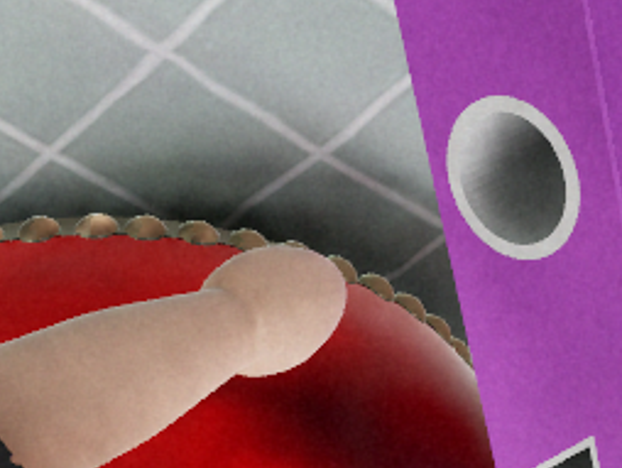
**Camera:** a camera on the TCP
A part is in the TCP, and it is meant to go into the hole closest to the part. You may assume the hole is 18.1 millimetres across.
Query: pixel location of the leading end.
(326, 284)
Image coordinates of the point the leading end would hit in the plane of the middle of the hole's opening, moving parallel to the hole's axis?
(517, 195)
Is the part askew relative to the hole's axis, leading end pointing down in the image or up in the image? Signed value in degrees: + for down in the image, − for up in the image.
0.7
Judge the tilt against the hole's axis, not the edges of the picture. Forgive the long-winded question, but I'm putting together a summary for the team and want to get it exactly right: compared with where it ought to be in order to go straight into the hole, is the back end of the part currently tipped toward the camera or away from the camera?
Toward
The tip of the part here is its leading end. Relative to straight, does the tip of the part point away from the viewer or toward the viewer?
away
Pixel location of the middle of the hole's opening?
(510, 179)
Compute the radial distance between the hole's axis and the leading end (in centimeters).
0.2
